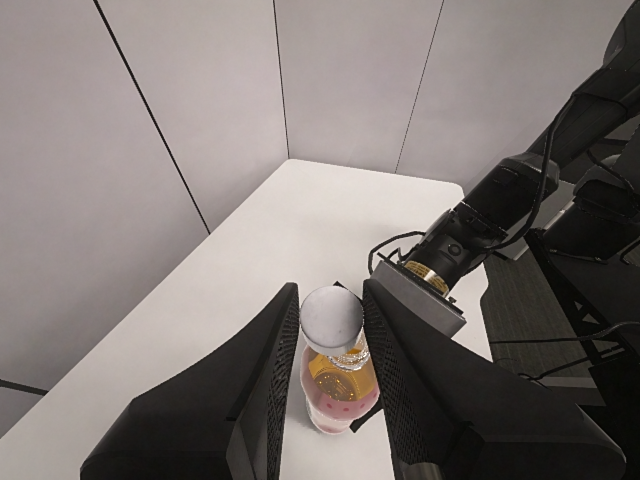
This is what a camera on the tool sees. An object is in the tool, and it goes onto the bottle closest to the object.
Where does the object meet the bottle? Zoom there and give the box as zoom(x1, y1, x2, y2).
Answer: zoom(260, 240, 420, 400)
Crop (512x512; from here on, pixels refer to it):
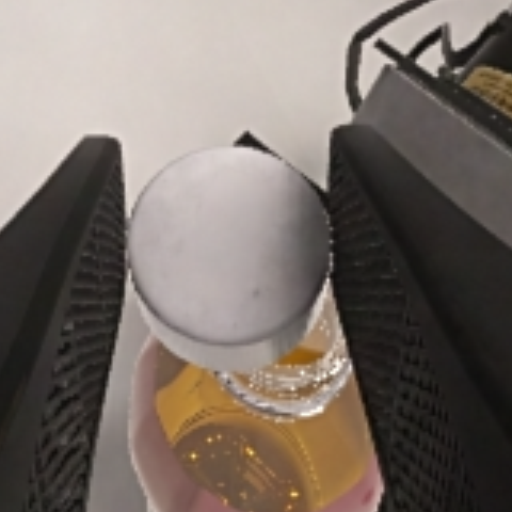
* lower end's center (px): (229, 267)
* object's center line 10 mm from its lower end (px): (227, 239)
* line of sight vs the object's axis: 23°
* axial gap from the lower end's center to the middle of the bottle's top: 20.6 mm
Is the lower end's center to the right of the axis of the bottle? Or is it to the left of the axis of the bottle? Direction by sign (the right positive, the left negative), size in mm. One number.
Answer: -10.0
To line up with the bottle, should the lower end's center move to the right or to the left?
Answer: right
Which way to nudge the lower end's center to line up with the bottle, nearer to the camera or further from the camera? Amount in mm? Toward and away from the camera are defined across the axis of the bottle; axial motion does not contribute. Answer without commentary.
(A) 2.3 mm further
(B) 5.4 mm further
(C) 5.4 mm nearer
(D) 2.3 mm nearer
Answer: B
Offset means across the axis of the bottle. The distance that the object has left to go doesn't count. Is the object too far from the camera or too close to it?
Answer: Too close to the camera, by 5.4 mm.
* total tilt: 4°
